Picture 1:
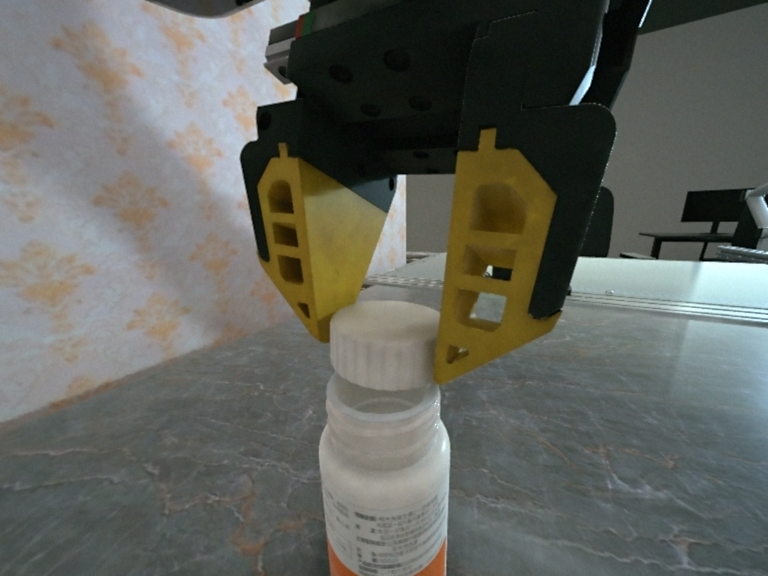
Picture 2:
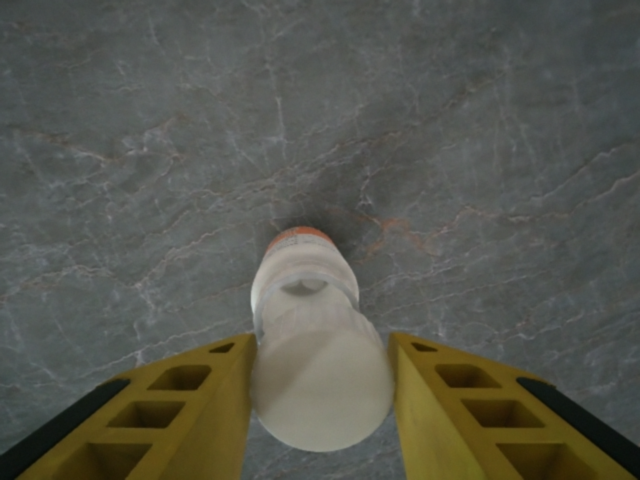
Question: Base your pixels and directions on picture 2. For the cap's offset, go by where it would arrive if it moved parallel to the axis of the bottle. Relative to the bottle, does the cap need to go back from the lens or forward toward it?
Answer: Forward toward the lens, 12.1 mm.
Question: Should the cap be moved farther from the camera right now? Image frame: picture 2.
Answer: No
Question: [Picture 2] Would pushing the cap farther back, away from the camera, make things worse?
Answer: Yes
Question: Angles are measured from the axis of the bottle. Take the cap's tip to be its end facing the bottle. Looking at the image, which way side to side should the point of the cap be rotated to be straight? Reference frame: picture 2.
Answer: Left
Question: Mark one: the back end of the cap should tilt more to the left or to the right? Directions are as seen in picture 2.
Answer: right
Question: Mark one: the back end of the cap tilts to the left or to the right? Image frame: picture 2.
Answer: left
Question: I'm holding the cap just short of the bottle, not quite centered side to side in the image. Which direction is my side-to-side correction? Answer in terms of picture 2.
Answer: Leftward.
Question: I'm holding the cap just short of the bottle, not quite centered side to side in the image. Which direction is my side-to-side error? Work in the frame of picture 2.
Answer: Rightward.
